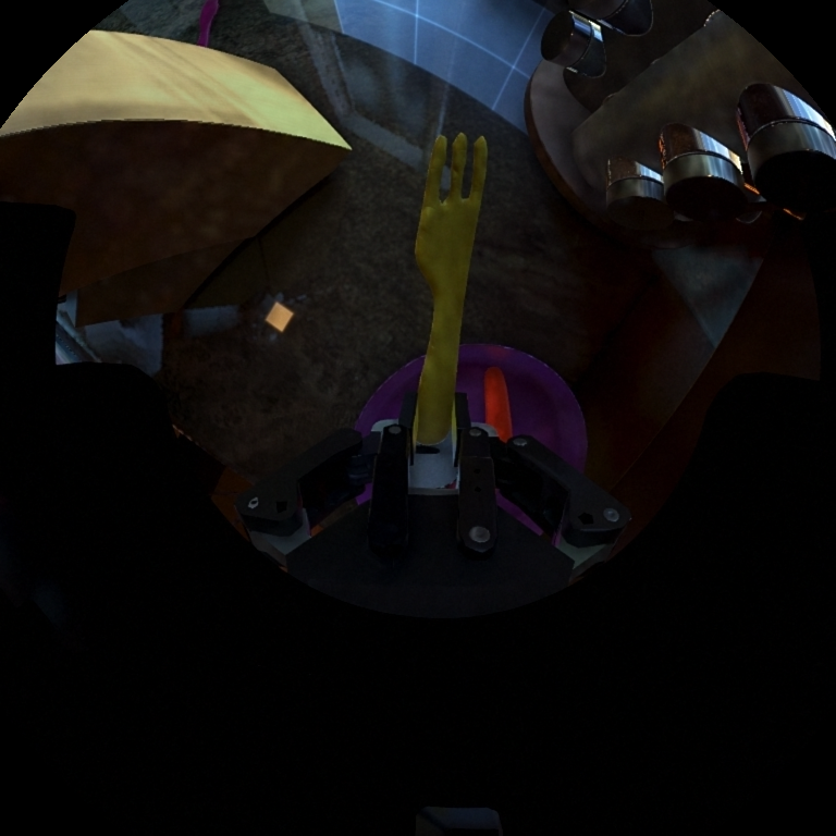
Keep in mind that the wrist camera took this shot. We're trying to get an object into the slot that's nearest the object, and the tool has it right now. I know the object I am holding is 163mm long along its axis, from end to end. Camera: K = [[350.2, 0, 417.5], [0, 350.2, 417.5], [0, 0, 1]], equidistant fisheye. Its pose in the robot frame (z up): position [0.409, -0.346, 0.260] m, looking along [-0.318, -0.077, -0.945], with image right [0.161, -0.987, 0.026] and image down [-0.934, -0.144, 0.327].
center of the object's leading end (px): (428, 444)
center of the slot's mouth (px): (420, 449)
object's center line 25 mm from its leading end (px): (432, 414)
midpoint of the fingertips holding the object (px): (433, 409)
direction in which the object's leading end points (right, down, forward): [-0.05, 0.71, 0.71]
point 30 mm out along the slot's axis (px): (429, 415)
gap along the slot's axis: 6 mm
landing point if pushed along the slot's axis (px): (427, 450)

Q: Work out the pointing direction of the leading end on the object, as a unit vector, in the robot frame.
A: [-0.89, -0.11, -0.44]

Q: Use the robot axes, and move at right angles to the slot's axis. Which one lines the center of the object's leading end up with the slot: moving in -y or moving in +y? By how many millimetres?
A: 4 mm +y

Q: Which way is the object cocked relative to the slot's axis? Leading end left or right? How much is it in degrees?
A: 6.2° right

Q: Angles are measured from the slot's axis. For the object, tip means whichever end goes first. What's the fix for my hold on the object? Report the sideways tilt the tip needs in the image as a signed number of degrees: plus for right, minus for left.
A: -6.2°

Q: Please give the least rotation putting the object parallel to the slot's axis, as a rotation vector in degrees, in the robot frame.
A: [3, 0, -6]

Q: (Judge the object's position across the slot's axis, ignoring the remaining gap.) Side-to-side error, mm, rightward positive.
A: 4 mm

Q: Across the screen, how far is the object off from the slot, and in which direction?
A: 4 mm to the right

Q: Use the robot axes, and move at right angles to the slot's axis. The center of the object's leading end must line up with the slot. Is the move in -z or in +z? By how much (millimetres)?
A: 0 mm

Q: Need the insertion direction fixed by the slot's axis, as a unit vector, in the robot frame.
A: [-0.90, 0.00, -0.44]
